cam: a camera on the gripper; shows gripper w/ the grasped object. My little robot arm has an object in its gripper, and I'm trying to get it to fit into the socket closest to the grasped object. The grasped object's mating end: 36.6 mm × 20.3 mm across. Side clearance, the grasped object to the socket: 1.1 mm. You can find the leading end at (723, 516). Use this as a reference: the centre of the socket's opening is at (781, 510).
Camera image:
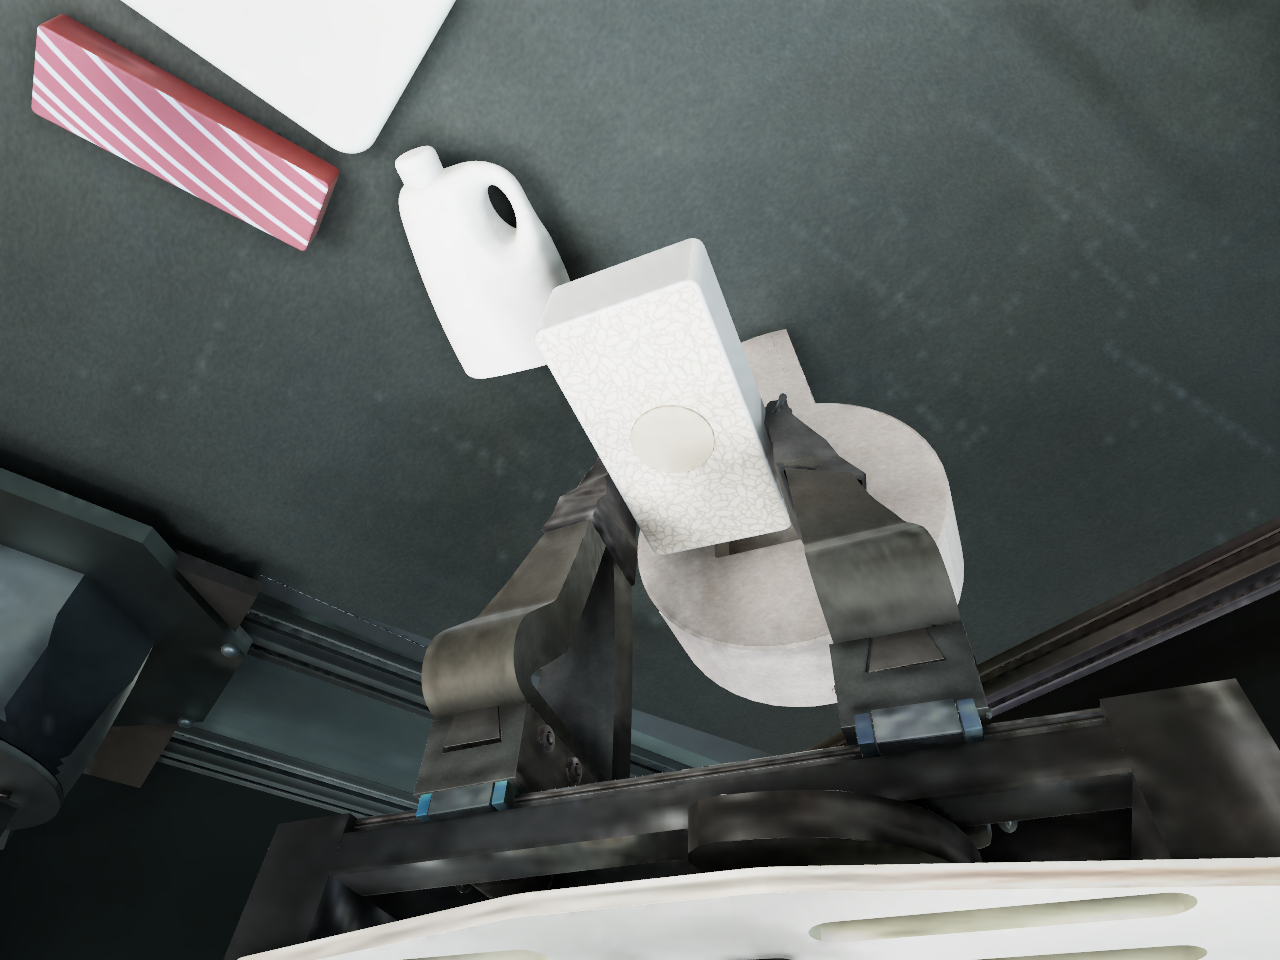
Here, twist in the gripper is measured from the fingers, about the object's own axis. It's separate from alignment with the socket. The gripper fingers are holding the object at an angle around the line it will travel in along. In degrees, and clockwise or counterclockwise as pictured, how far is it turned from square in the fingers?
2 degrees, clockwise
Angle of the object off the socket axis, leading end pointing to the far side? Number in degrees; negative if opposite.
-5
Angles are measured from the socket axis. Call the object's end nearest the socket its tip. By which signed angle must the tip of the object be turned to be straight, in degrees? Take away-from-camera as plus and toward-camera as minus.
+5°
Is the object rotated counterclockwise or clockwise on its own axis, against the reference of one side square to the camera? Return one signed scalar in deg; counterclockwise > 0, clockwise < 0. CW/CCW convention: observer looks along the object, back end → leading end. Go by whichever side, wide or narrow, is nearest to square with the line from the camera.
-18
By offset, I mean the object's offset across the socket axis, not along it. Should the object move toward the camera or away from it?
away
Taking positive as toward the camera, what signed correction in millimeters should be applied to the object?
-4.2 mm
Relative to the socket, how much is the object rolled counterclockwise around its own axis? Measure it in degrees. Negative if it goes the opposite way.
-1
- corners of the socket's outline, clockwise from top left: (713, 497), (847, 464), (860, 525), (714, 558)
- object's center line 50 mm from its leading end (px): (653, 360)
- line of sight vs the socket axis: 43°
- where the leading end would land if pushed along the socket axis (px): (737, 543)
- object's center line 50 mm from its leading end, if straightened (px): (651, 372)
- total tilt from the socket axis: 5°
